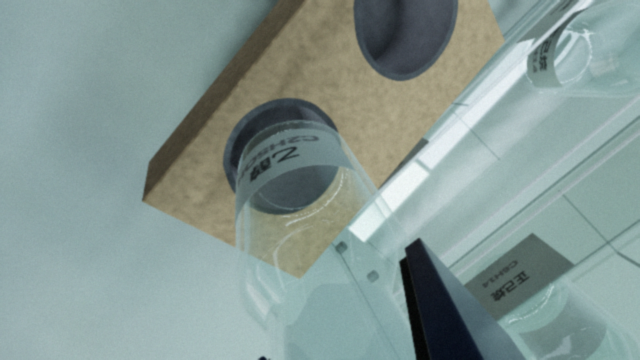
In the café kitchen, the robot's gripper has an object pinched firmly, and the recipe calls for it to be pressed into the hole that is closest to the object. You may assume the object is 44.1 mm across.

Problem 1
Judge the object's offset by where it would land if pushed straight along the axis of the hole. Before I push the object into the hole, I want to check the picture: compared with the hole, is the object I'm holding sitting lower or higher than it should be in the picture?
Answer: lower

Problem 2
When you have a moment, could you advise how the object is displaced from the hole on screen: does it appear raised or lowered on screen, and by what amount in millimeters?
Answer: Lowered, 1 mm

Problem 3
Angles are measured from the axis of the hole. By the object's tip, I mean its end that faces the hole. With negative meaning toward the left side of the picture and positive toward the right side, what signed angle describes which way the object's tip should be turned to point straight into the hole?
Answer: -11°

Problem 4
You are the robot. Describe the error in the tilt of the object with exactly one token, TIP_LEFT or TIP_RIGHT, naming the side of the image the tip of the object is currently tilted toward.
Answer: TIP_RIGHT

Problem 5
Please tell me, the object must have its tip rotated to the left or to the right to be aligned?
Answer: To the left.

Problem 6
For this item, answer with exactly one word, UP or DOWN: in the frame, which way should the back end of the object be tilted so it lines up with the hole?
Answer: UP
